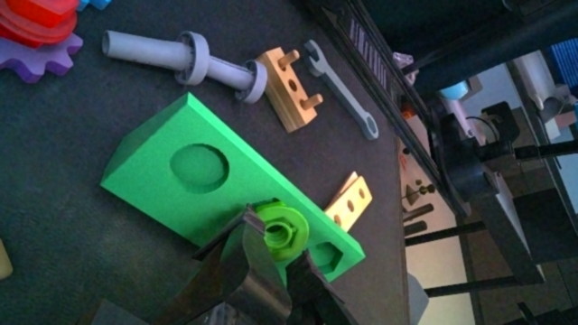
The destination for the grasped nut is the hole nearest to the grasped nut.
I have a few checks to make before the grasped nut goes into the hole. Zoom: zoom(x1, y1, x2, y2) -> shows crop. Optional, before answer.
zoom(200, 180, 320, 300)
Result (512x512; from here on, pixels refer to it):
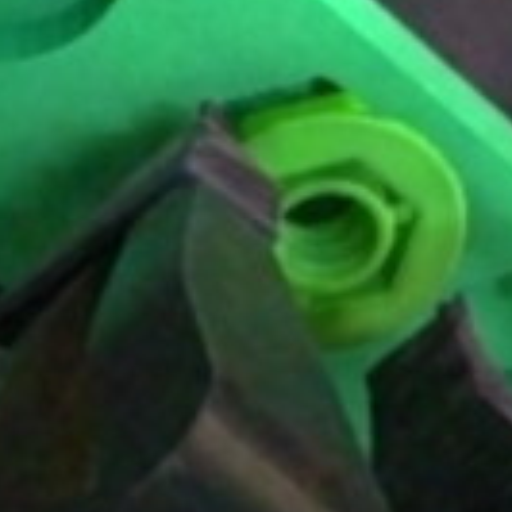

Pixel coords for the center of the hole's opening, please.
(284,176)

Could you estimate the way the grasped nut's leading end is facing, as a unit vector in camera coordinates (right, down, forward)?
[-0.17, -0.40, 0.90]

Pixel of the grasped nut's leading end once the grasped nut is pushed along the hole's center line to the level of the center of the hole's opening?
(310,171)

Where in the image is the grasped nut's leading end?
(312,182)

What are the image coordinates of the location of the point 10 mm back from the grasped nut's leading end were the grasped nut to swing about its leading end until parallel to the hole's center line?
(325,236)

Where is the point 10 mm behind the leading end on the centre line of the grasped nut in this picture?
(322,228)

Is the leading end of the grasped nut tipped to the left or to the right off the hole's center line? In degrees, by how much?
0°

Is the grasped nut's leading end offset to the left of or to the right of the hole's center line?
right

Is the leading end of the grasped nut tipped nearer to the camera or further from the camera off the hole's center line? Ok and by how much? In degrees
8° further

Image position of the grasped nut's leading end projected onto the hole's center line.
(286,186)

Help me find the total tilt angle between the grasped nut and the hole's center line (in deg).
8
